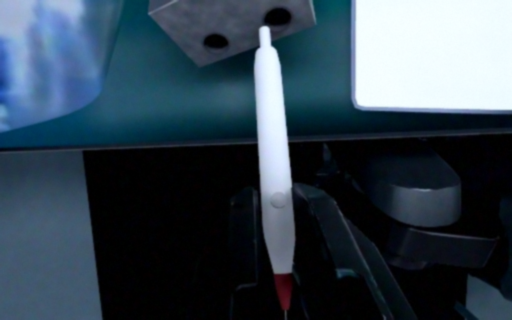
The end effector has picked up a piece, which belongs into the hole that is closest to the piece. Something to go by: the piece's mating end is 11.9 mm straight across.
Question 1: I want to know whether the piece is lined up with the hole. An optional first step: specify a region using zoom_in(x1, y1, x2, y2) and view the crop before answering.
zoom_in(210, 0, 350, 140)
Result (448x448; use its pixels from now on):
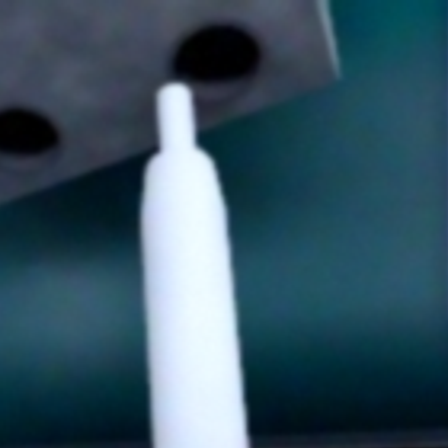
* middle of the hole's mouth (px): (216, 64)
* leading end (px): (174, 97)
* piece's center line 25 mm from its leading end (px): (184, 235)
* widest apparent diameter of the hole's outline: 89 px
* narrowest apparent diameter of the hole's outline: 73 px
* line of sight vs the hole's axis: 42°
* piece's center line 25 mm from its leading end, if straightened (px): (184, 232)
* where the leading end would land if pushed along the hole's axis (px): (171, 56)

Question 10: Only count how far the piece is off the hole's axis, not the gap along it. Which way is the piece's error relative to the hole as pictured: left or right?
Left

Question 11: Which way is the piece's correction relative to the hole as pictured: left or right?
Right

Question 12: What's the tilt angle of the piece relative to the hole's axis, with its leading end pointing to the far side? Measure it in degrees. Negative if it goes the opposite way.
-1

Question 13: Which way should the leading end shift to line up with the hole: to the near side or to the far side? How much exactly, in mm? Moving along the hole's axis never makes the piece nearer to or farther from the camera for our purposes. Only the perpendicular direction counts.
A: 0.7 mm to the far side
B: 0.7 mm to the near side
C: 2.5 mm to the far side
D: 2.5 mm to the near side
C

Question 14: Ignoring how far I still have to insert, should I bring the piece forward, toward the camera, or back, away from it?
I should bring it back.
